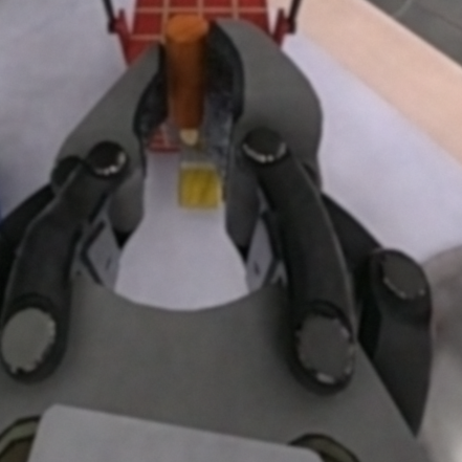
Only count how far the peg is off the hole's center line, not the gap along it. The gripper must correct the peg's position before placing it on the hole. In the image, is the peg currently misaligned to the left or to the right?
To the left

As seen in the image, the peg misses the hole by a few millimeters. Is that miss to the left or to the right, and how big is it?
To the left, 4 mm

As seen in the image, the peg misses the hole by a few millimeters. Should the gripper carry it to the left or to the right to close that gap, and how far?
To the right, 4 mm

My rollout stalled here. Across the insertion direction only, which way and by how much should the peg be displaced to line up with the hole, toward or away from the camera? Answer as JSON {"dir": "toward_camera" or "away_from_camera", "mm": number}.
{"dir": "away_from_camera", "mm": 6}

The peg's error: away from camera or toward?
Toward the camera.

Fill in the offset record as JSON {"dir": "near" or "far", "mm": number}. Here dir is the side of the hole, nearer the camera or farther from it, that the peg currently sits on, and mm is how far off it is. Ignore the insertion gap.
{"dir": "near", "mm": 6}

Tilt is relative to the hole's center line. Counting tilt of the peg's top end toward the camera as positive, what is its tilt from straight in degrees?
-11°
